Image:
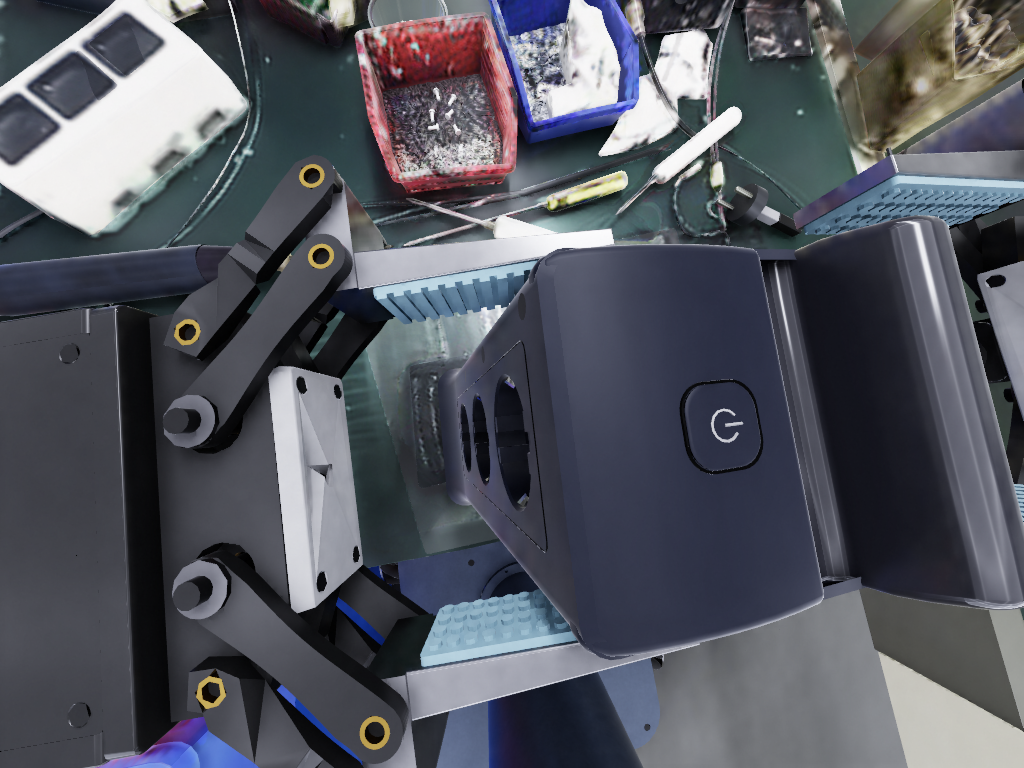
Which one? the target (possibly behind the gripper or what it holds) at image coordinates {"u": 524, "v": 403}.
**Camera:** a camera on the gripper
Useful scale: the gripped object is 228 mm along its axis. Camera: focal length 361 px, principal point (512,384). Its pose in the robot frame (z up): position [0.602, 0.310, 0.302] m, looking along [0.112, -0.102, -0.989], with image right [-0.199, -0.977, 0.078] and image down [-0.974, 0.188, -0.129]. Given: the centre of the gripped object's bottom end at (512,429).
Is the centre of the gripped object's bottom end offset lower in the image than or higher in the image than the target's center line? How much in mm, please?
lower, 21.6 mm

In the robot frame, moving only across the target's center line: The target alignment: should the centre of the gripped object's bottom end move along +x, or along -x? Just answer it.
+x

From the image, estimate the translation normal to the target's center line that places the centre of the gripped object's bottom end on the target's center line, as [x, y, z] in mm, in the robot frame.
[18.7, -16.7, 0.0]

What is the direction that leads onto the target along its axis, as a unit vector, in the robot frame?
[0.00, 0.00, -1.00]

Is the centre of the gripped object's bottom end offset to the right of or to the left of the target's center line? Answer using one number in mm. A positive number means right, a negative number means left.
-12.6

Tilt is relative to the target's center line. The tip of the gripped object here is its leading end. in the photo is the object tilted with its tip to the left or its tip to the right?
left

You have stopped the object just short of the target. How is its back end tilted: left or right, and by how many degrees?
Right, 9°

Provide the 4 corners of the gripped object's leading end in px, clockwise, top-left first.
(435,370), (568,360), (584,486), (448,508)

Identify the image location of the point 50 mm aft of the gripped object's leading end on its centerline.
(530,429)

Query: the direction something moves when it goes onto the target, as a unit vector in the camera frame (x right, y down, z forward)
[-0.08, 0.13, 0.99]

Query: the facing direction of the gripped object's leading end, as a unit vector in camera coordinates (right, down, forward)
[-0.23, 0.13, 0.97]

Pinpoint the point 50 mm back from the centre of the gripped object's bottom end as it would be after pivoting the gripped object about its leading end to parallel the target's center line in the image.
(518,429)

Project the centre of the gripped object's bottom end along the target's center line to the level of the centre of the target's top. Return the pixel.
(509,429)

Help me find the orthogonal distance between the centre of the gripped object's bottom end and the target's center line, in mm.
25.0 mm
